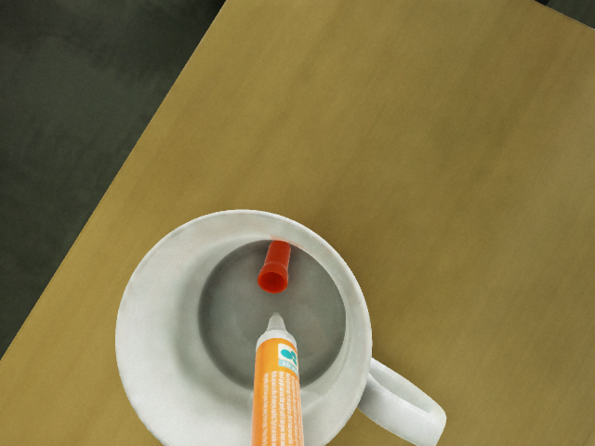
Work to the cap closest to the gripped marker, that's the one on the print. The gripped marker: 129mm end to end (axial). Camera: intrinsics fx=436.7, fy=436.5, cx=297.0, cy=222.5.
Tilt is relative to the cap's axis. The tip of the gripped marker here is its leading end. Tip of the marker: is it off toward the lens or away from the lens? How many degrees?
Away from the lens, 17°
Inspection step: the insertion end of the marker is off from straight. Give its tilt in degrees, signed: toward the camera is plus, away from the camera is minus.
-17°
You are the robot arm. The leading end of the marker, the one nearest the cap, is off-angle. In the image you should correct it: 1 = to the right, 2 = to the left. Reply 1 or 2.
1
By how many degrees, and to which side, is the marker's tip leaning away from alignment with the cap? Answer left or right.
6 degrees, left
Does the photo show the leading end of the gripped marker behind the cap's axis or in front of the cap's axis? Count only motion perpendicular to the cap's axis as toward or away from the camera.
Behind
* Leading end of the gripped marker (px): (276, 315)
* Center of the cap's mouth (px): (272, 281)
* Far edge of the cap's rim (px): (270, 291)
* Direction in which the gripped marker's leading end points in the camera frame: [-0.05, -0.33, 0.94]
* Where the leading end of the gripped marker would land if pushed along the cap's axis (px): (281, 286)
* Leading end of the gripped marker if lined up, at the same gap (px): (266, 310)
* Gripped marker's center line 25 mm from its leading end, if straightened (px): (267, 359)
